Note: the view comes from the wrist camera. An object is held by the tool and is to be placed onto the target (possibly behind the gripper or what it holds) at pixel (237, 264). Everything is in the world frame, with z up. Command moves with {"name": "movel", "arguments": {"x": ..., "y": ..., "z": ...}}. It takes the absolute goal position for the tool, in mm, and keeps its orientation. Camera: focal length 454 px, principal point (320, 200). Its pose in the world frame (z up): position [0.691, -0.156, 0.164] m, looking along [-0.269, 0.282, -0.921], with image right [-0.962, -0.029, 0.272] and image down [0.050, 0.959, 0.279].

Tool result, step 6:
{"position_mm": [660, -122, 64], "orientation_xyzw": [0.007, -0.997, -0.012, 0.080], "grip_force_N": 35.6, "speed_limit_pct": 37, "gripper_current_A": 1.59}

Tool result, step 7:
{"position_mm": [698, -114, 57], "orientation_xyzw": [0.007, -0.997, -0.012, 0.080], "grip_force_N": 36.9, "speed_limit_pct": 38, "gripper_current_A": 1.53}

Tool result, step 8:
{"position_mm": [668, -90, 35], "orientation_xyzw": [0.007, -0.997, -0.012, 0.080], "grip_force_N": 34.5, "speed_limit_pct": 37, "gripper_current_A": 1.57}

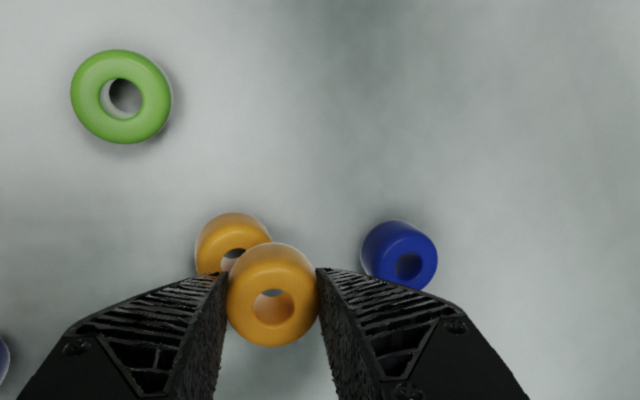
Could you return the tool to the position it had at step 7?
{"name": "movel", "arguments": {"x": 698, "y": -114, "z": 57}}
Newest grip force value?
34.5 N
